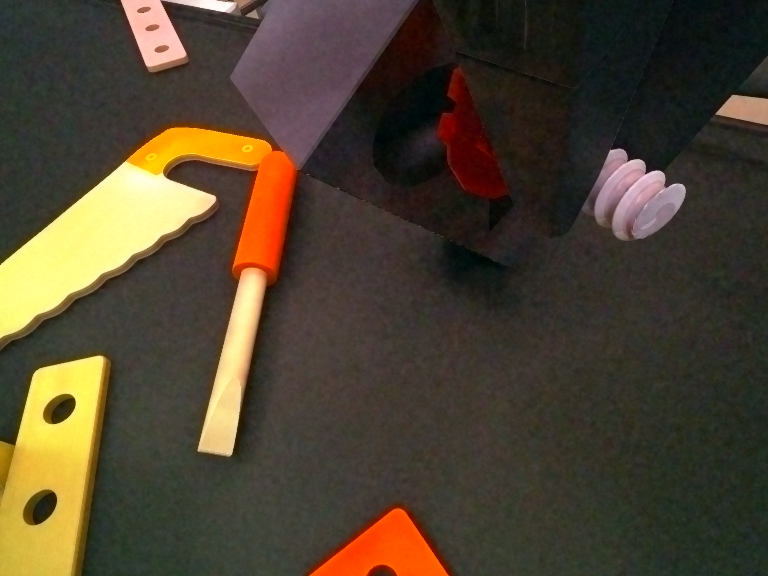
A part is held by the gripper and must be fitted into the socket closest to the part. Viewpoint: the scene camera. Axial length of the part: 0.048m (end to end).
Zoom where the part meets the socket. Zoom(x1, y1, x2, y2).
zoom(318, 0, 768, 450)
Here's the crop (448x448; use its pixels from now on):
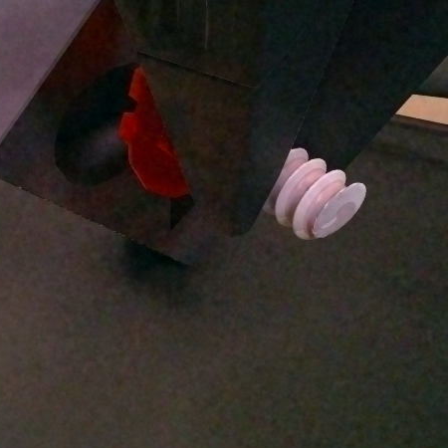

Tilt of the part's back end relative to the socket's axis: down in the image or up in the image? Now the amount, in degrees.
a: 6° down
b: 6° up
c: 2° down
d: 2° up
d

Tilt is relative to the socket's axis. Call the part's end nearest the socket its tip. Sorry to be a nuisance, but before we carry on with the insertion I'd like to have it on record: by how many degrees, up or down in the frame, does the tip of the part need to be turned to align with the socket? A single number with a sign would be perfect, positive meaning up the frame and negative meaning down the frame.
+2°

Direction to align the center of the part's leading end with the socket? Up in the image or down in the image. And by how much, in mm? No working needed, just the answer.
down, 12.8 mm

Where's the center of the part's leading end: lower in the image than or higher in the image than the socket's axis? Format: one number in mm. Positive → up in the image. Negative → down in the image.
12.8

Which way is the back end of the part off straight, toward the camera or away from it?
Toward the camera, by 12°.

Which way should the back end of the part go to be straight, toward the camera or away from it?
Away from the camera, by 12°.

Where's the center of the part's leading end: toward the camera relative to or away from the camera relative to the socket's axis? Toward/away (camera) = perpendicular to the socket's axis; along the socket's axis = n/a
toward

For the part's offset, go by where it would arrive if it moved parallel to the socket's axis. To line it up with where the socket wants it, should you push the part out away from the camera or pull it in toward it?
Push out
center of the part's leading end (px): (168,105)
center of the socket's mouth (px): (111,130)
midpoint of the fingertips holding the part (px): (251,219)
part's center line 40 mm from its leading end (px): (297,190)
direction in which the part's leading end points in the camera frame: [-0.39, -0.64, 0.67]
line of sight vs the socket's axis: 49°

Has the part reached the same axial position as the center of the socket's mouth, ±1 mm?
no
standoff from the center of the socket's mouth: 12.7 mm
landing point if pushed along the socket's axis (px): (136,80)
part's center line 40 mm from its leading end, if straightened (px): (303,212)
